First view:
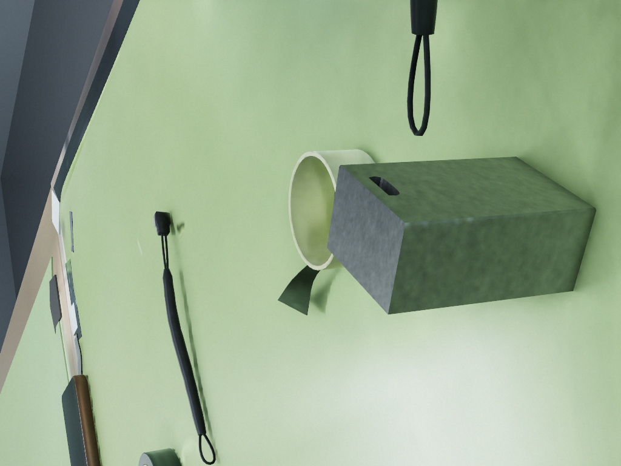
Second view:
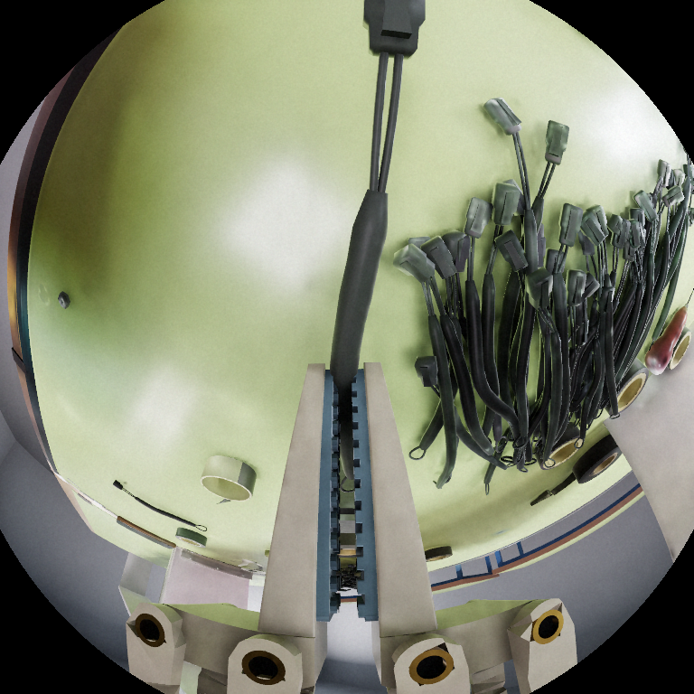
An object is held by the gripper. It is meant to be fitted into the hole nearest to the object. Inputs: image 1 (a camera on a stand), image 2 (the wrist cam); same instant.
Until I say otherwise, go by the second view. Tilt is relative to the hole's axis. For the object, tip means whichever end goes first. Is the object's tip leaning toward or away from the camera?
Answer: It's leaning away from the camera.

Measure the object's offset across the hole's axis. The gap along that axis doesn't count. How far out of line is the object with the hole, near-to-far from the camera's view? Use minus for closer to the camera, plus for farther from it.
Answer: +6.1 mm

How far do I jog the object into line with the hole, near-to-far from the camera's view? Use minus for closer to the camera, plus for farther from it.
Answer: -6.1 mm

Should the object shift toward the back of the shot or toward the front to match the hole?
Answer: Toward the front
